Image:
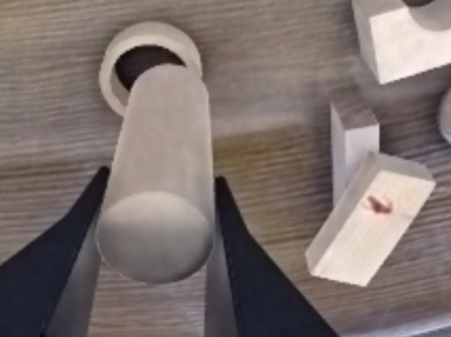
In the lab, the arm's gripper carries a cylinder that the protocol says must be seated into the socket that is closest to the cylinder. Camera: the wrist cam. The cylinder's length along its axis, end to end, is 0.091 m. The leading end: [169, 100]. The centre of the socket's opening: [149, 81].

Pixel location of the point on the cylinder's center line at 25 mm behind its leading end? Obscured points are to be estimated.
[166, 128]

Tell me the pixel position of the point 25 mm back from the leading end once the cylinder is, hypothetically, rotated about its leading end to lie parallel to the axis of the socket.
[165, 133]

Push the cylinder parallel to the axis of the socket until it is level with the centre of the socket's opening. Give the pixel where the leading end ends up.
[170, 83]

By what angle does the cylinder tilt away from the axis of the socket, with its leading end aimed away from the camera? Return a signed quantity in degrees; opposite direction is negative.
4.6

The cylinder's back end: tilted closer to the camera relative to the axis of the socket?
Yes

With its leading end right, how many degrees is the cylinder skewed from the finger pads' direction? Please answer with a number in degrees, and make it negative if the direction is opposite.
-0.4

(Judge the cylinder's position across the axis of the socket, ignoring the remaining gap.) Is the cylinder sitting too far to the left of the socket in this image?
No

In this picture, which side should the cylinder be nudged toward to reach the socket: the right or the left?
It should be nudged toward the left.

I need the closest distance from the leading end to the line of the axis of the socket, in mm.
8.6
